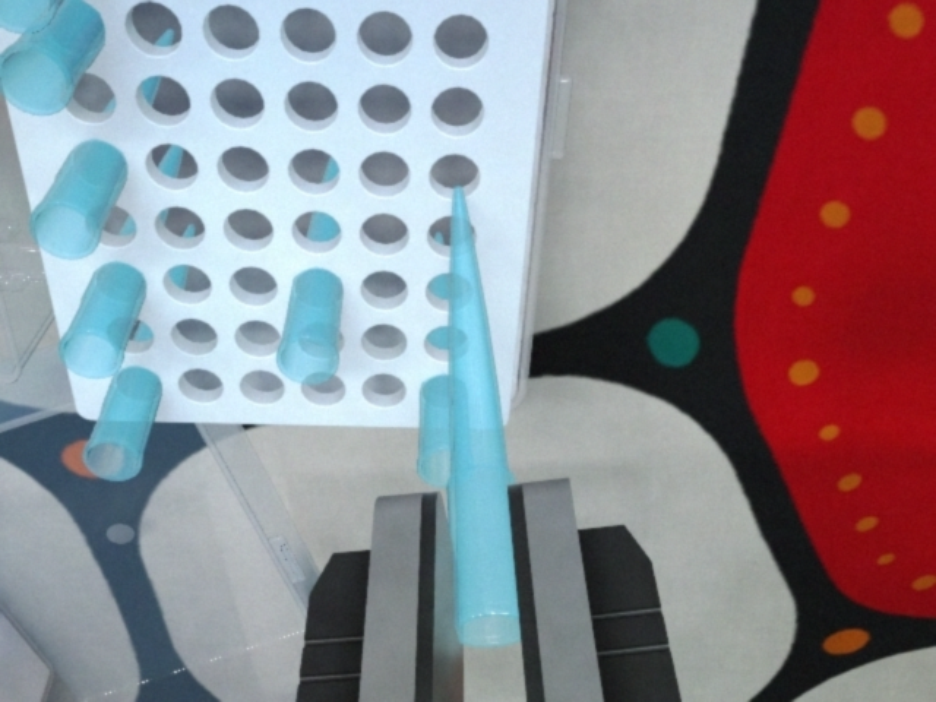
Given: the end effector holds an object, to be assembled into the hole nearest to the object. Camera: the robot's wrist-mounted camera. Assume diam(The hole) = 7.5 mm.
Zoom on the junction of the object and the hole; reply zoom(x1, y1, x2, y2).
zoom(360, 120, 570, 330)
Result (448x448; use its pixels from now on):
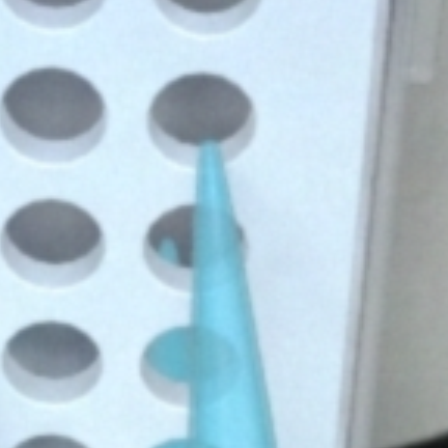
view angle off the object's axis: 43 deg
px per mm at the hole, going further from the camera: 12.6
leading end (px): [209, 147]
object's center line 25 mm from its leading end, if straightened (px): [214, 338]
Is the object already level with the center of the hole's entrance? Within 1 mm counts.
yes
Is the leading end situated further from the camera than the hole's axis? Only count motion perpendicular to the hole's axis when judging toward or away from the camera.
yes
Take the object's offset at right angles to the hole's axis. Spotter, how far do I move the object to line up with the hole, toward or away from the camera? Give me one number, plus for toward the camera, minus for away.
+1.8 mm
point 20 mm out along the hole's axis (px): [204, 270]
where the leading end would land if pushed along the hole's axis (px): [209, 145]
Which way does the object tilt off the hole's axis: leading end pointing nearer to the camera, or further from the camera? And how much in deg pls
nearer, 15 deg
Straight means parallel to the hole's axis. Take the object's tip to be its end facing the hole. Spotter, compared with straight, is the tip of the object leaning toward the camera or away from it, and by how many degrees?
Toward the camera, 15°
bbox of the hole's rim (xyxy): [148, 75, 254, 170]
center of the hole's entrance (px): [201, 123]
